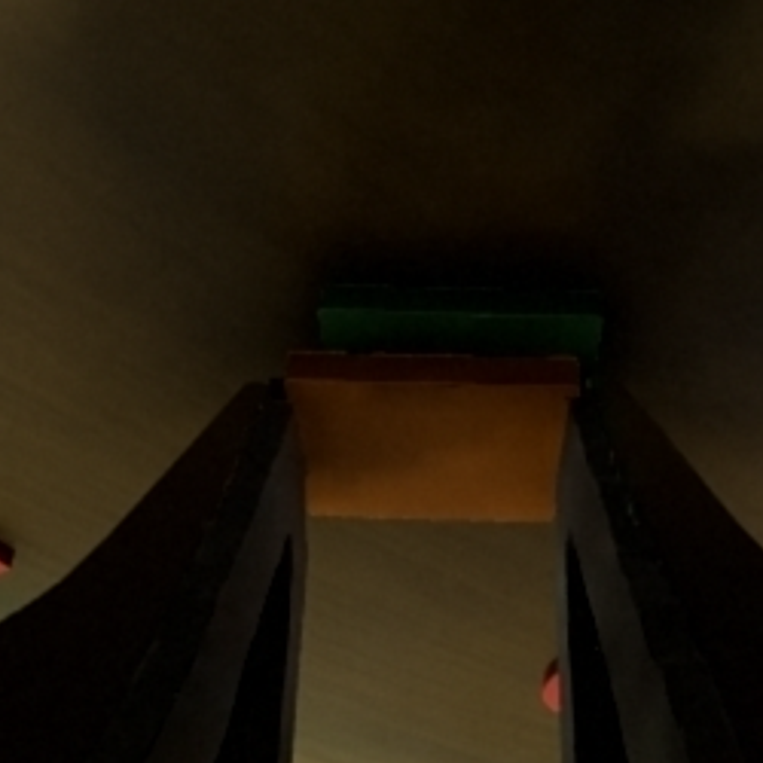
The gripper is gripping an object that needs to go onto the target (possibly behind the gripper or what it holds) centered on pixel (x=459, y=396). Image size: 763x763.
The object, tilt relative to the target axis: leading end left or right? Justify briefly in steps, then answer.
Leading end at (432, 429)
10 mm back along its center line: (428, 524)
If it were straight, that would be at (425, 523)
The difference has a component of 3.1 px right
At about 11.4 px/mm, that's 3.1 / 11.4 = 0.3 mm
Its rear end leans asin(0.3 / 10) = 2° that way, so its leading end points left
Answer: Left
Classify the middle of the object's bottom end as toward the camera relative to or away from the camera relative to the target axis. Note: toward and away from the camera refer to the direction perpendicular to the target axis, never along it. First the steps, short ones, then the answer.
Leading end at (432, 429), target at (459, 396)
Gap along the axis ≈ 3.2 mm
Pushed straight on, it lands at (434, 401)
Its miss has a component of 5.6 px away from the camera
Scale that way ≈ 5.91 px/mm
Offset = 5.6 / 5.91 = 0.9 mm
Answer: Away
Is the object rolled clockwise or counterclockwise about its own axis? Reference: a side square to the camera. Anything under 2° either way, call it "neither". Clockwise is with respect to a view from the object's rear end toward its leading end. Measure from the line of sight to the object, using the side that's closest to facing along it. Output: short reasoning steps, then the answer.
Across its leading end, its midline runs from (300, 425) to (564, 431)
Square to the camera, that would run from (300, 424) to (564, 432)
So it's rolled about 1° counterclockwise
Answer: neither
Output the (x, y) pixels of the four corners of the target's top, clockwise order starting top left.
(316, 309), (604, 317), (579, 466), (338, 459)
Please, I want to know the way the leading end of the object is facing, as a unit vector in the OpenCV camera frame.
[0.06, -0.67, 0.74]
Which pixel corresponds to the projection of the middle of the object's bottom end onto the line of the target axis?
(458, 425)
